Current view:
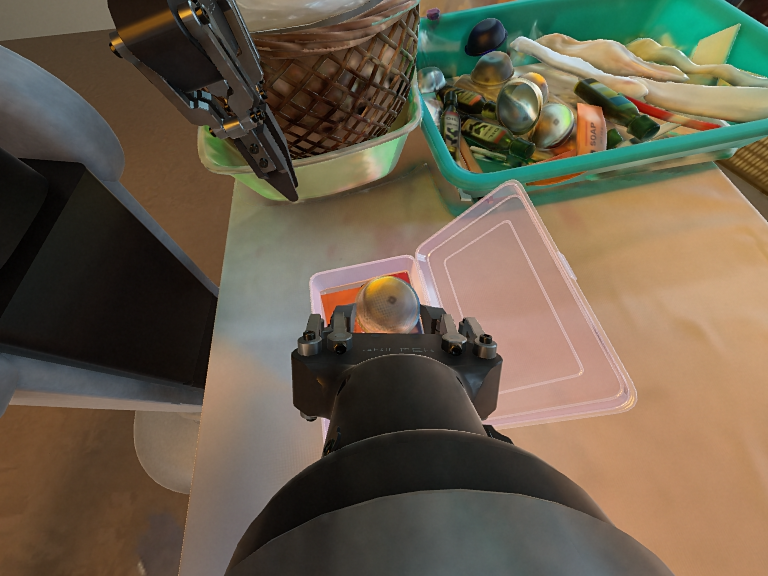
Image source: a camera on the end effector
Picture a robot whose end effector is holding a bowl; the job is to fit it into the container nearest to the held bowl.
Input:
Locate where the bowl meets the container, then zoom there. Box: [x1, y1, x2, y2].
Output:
[270, 150, 670, 550]
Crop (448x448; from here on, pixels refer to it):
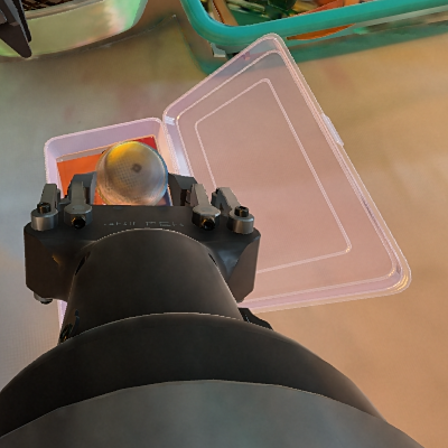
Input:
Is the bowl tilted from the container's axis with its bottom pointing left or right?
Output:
left
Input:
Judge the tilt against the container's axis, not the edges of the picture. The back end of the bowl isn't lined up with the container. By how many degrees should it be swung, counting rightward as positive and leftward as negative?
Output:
-5°
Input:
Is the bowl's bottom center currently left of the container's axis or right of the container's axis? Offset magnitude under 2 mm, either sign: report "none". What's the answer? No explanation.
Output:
right
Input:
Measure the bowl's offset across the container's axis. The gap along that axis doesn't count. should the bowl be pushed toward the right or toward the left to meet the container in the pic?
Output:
toward the left
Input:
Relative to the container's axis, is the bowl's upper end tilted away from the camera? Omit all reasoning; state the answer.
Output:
no
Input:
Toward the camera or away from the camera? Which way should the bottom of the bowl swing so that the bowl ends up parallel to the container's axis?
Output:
toward
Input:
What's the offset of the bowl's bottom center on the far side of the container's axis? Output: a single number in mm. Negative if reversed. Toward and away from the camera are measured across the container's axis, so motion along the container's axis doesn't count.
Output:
23
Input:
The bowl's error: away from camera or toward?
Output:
Away from the camera.
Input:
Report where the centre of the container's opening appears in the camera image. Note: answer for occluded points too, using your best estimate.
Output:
[118, 213]
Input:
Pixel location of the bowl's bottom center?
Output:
[131, 175]
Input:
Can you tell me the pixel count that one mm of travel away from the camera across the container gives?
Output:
1.3
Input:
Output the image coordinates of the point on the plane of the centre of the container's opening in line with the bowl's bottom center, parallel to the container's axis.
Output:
[132, 181]
